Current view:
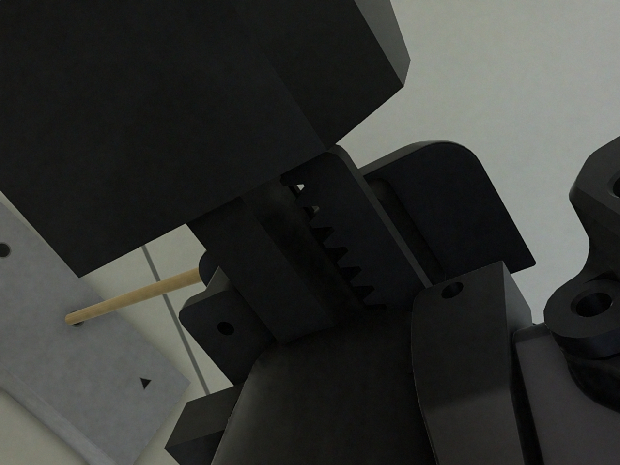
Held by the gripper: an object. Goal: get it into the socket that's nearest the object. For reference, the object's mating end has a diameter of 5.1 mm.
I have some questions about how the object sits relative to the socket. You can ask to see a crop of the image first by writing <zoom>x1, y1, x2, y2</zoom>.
<zoom>0, 260, 100, 360</zoom>
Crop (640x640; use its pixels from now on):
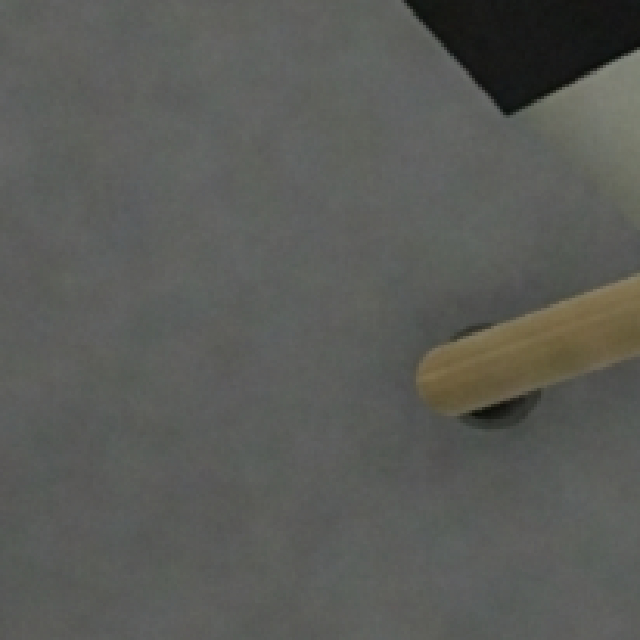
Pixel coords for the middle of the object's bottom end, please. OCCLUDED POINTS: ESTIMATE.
[443, 382]
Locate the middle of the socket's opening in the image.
[489, 376]
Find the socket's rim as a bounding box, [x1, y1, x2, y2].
[444, 333, 534, 420]
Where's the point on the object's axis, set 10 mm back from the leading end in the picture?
[523, 355]
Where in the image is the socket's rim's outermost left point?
[445, 368]
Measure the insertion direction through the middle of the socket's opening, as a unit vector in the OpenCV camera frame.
[-0.62, 0.32, 0.71]
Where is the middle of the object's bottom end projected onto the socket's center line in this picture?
[538, 346]
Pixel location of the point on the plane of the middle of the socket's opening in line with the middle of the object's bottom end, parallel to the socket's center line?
[396, 412]
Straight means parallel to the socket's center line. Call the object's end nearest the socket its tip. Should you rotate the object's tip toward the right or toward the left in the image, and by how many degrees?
Toward the right, 11°
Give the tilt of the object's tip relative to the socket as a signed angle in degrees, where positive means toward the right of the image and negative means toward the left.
-11°
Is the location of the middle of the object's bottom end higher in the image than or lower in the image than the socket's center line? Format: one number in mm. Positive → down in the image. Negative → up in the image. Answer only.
3.9
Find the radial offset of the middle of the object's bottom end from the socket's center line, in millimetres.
7.4
